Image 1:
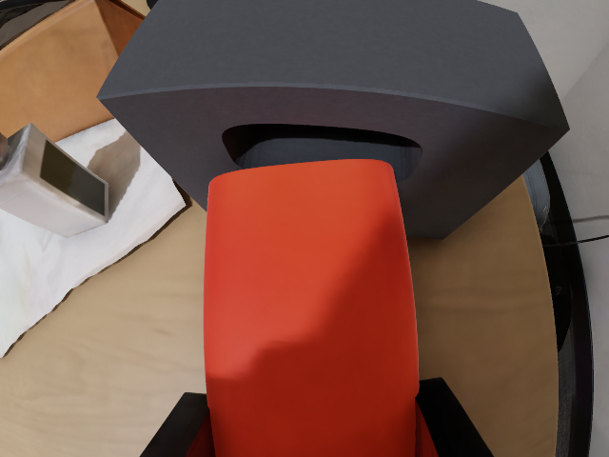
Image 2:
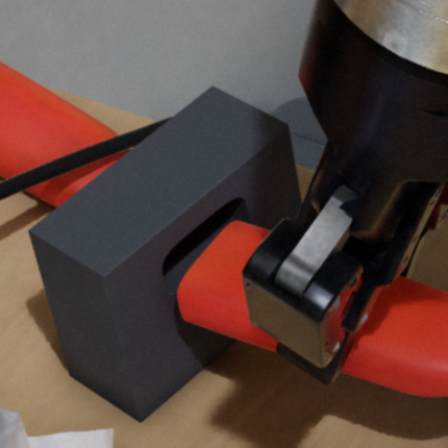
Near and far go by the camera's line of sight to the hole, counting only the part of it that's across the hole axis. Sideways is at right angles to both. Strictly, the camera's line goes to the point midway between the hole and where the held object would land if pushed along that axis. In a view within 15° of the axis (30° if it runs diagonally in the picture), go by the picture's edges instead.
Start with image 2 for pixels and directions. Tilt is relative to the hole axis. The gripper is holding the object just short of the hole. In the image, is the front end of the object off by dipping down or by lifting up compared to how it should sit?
down
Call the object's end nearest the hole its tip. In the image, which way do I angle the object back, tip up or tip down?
Tip up
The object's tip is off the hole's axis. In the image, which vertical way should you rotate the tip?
Up
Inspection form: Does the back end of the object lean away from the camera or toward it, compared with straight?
The back end leans 3° away from the camera.
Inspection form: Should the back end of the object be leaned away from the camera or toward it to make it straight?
The back end should be leaned 3° toward the camera.
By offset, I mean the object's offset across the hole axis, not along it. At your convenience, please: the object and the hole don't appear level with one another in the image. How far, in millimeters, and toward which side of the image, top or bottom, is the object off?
Toward the bottom, 6.4 mm
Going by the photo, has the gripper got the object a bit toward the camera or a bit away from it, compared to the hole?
A bit away from the camera, 2.7 mm.
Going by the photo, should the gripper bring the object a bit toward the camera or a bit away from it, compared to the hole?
A bit toward the camera, 2.7 mm.
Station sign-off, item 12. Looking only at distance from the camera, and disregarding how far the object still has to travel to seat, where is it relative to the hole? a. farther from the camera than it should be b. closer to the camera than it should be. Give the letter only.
a
